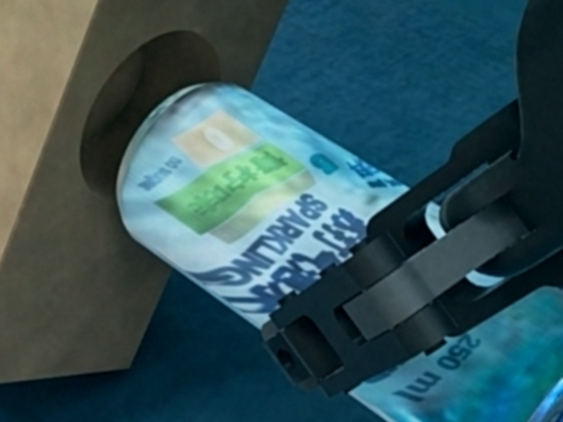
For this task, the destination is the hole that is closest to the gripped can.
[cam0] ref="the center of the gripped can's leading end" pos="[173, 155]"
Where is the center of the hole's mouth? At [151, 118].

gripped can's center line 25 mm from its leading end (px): [232, 194]
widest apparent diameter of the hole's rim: 192 px
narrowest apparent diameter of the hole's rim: 111 px
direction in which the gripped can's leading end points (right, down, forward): [-0.60, -0.54, 0.58]
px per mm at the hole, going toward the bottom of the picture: 3.5
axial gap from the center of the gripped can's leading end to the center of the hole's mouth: 0.0012 m
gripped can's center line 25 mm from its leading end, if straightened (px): [231, 193]
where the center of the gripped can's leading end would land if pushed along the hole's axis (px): [171, 153]
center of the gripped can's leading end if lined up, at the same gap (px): [154, 120]
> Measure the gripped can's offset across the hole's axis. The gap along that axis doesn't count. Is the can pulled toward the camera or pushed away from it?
pushed
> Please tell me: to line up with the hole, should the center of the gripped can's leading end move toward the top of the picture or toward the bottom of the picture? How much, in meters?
0.0055 m up
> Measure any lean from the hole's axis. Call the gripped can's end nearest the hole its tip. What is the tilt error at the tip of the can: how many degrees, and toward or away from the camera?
2° toward the camera
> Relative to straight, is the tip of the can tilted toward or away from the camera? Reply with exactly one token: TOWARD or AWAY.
TOWARD
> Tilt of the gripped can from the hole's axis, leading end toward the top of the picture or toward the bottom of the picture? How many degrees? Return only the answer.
0°
